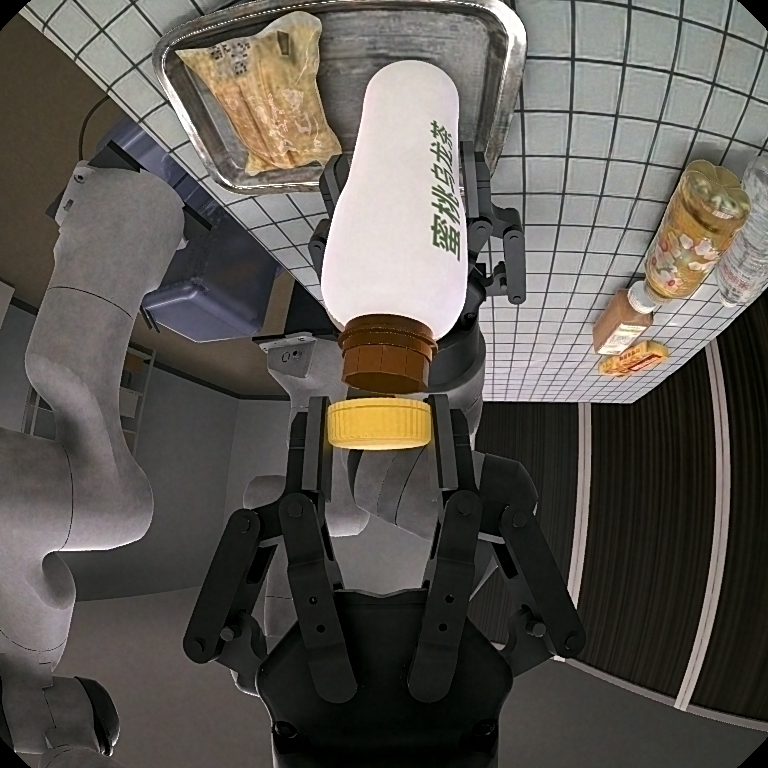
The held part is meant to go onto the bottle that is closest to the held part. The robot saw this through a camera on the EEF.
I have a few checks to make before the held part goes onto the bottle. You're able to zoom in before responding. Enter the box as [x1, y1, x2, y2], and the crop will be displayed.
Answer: [280, 320, 470, 510]
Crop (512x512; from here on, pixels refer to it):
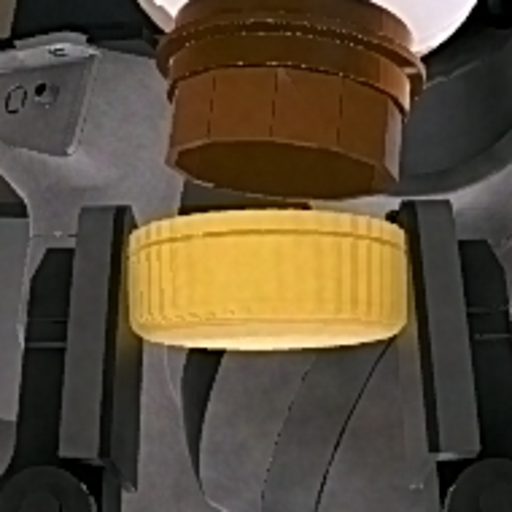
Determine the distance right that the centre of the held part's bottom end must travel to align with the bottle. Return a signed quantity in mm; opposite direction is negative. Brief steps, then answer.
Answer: Leading end at [267, 240], bottle at [279, 173]
Gap along the axis ≈ 10.1 mm
Pushed straight on, it lands at [274, 172]
Its miss has a component of 5.7 px left
Scale that way ≈ 6.89 px/mm
Offset = 5.7 / 6.89 = 0.8 mm
So: 0.8
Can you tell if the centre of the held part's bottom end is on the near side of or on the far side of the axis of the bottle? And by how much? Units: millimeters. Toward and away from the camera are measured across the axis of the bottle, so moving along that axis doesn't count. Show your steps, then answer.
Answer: Leading end at [267, 240], bottle at [279, 173]
Gap along the axis ≈ 10.1 mm
Pushed straight on, it lands at [274, 172]
Its miss has a component of 0.2 px to the near side
Scale that way ≈ 1.75 px/mm
Offset = 0.2 / 1.75 = 0.1 mm
So: 0.1 mm to the near side
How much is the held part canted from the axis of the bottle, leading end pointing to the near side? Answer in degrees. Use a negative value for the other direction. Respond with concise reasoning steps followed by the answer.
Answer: If it were straight, the held part would be seen about 79° from end-on
It's seen about 78° from end-on
Its rear end leans 79 - 78 = 1° to the near side, so its leading end points to the far side
So: -1
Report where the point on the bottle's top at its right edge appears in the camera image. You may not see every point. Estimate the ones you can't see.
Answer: [396, 185]
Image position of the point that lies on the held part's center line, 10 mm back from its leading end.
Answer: [268, 310]
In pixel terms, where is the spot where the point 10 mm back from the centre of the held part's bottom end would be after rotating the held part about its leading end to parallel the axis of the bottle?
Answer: [260, 310]
